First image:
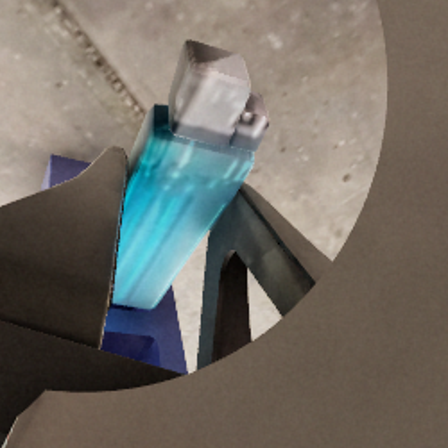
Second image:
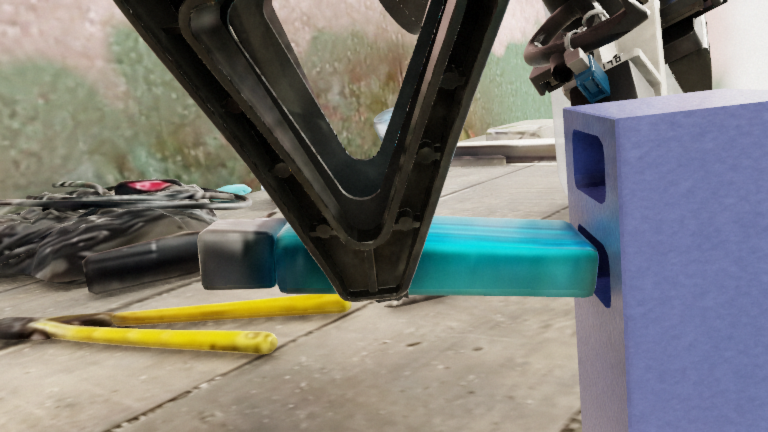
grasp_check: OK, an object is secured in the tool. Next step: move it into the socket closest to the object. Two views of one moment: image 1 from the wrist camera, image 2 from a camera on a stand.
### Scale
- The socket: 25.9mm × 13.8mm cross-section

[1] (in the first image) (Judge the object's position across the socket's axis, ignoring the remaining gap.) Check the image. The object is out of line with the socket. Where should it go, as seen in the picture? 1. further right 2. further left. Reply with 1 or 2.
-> 2
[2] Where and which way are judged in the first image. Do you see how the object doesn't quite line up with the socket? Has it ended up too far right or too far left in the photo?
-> It's ended up too far right.
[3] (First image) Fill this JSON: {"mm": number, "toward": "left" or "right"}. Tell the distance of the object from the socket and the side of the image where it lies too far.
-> {"mm": 2, "toward": "right"}
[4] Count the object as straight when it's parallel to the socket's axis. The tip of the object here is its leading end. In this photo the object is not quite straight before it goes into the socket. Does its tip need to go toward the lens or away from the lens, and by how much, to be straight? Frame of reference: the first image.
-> Toward the lens, 9°
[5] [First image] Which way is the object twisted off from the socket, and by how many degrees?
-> Clockwise, 2°
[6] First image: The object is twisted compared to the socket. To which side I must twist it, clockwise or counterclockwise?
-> Counterclockwise
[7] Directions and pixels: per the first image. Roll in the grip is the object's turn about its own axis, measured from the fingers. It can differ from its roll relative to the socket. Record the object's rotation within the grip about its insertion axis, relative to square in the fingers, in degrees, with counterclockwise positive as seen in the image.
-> +9°
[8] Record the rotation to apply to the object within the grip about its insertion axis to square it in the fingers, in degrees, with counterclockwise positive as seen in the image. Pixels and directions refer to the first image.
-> -9°
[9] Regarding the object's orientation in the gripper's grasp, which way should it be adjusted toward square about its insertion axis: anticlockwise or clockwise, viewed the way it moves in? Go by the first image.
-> Clockwise
